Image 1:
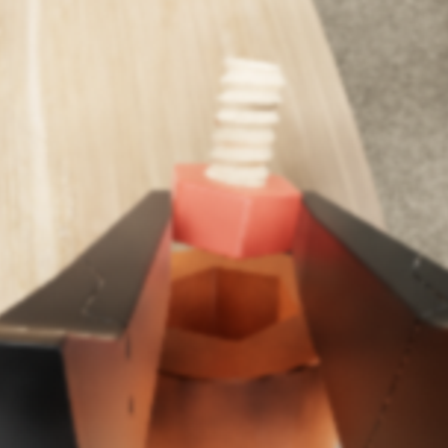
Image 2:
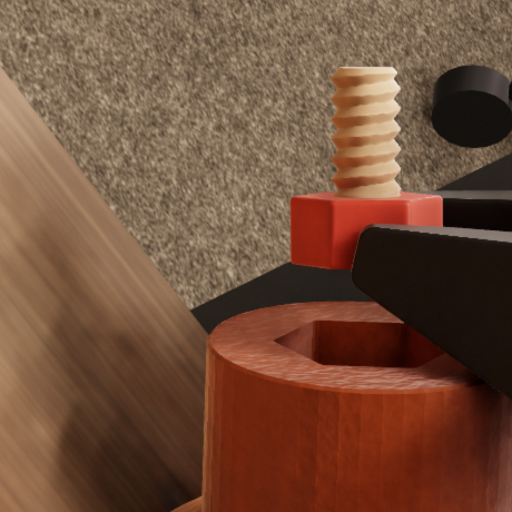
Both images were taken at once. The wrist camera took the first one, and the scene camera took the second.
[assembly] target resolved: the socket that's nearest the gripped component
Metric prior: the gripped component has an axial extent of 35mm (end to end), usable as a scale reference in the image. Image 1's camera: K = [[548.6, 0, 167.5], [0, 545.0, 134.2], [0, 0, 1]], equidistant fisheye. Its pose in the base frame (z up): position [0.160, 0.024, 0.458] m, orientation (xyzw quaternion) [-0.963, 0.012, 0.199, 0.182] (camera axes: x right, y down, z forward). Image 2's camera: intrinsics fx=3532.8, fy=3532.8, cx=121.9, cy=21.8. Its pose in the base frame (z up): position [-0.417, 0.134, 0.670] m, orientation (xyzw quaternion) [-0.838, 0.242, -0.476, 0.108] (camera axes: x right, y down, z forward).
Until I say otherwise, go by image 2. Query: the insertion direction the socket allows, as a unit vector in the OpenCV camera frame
[-0.03, 0.98, 0.20]

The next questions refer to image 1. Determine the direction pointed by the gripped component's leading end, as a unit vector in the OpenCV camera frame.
[-0.14, 0.98, 0.16]

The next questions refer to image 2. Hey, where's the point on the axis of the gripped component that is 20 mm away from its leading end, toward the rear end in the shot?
(365, 152)

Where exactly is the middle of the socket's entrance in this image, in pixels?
(364, 343)

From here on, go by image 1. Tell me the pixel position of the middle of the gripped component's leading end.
(225, 235)

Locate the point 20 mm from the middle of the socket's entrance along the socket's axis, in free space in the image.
(224, 211)

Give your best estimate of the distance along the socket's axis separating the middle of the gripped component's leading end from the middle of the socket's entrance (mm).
15

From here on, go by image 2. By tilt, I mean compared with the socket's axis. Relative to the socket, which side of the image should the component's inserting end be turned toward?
Left

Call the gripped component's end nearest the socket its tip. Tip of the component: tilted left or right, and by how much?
Right by 3°

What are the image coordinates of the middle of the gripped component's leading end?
(366, 263)

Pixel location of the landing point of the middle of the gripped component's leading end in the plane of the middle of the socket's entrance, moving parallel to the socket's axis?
(363, 343)

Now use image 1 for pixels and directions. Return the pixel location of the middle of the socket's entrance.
(224, 299)

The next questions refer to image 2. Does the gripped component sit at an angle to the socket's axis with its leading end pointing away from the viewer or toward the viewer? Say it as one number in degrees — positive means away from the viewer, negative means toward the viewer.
-10

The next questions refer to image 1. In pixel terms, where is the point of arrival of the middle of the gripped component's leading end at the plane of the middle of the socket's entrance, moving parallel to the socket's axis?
(225, 299)

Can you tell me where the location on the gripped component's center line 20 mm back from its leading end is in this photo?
(242, 138)

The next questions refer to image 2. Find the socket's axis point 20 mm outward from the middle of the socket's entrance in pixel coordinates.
(368, 236)
